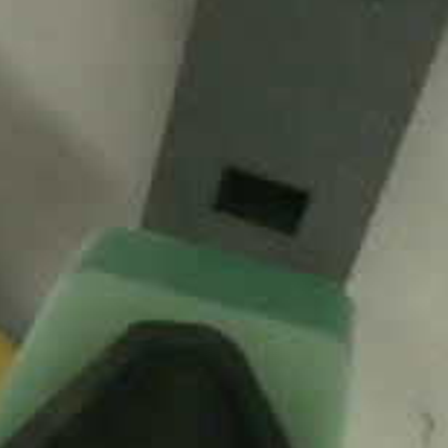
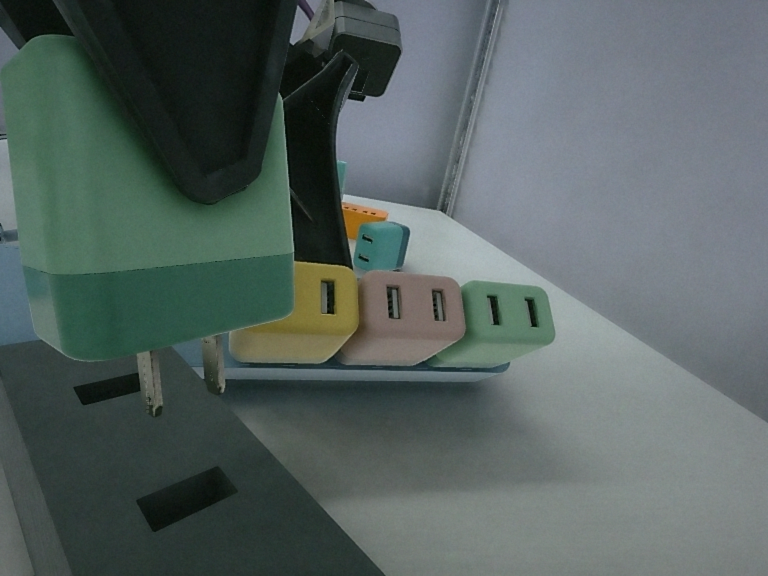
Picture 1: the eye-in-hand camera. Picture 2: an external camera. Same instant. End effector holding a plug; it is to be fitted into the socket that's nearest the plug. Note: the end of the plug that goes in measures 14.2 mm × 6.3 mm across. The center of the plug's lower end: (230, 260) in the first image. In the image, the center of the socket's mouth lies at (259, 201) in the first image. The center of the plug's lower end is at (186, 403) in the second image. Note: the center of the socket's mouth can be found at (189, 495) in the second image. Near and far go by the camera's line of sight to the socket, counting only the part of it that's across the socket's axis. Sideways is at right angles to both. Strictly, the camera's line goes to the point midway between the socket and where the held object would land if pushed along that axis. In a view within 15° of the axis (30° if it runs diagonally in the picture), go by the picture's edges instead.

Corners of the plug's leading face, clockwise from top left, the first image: (193, 237), (274, 258), (267, 283), (188, 261)
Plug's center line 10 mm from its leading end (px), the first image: (219, 294)
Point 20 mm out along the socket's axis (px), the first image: (246, 232)
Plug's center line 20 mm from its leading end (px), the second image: (177, 306)
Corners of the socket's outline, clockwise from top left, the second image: (135, 500), (218, 465), (238, 491), (153, 532)
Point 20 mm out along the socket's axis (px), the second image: (195, 413)
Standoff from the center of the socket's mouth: 18.0 mm
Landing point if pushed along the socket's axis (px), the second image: (181, 474)
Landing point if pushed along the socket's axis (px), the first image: (244, 229)
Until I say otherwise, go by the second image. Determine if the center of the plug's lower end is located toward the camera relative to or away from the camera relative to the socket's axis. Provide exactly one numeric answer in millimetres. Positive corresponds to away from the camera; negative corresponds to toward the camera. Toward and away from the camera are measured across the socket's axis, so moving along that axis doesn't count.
6.3
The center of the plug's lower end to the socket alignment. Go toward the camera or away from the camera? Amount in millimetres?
6.3 mm toward
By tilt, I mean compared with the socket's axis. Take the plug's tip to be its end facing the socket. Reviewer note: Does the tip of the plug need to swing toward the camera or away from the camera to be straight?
The tip needs to swing 12° away from the camera.
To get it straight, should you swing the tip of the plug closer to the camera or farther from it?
farther
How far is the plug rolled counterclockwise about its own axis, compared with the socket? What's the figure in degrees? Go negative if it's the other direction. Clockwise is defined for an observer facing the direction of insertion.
3
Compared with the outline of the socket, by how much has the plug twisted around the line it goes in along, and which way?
Anticlockwise, 3°.
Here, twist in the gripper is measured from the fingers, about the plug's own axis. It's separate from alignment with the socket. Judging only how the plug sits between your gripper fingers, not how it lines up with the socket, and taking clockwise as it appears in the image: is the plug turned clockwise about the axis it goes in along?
No
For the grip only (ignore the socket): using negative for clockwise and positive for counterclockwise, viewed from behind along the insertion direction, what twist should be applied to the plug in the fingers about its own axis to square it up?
-9°
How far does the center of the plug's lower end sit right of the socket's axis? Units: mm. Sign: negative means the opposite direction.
-1.7
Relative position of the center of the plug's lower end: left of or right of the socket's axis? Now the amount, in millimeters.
1.7 mm left
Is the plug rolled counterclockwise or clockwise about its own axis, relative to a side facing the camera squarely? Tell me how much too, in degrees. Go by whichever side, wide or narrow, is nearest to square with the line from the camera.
24° counterclockwise
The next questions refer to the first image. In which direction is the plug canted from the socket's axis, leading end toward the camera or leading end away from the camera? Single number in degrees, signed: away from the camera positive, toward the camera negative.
-14
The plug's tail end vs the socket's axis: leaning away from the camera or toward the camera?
Away
